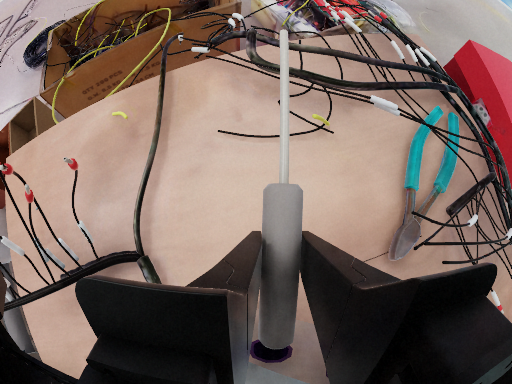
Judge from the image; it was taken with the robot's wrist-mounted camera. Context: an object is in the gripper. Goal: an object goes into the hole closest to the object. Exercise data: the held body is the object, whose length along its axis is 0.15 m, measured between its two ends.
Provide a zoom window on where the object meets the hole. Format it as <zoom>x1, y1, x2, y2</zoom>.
<zoom>190, 204, 370, 384</zoom>
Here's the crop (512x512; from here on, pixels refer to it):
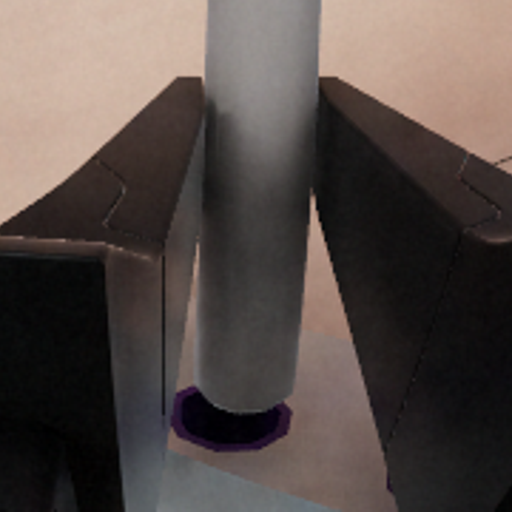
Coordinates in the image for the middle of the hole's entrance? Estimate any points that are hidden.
(228, 414)
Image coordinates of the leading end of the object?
(244, 392)
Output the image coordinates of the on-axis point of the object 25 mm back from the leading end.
(253, 260)
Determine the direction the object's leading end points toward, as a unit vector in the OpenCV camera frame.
[-0.03, 1.00, -0.02]
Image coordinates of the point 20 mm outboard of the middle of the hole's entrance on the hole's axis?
(238, 318)
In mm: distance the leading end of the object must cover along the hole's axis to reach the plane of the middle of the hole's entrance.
6.5 mm
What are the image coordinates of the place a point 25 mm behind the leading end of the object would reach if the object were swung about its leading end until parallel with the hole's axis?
(257, 262)
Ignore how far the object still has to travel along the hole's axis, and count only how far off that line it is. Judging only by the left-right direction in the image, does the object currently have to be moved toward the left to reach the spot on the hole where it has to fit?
Yes
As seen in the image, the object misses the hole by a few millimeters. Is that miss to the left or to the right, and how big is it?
To the right, 2.2 mm
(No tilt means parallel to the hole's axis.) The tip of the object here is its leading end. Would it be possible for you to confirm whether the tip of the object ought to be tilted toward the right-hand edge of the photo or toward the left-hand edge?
It ought to be tilted toward the left-hand edge.
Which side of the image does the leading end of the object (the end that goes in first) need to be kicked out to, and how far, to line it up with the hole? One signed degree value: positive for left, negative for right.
2°
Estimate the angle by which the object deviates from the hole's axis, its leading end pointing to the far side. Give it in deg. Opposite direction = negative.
-1
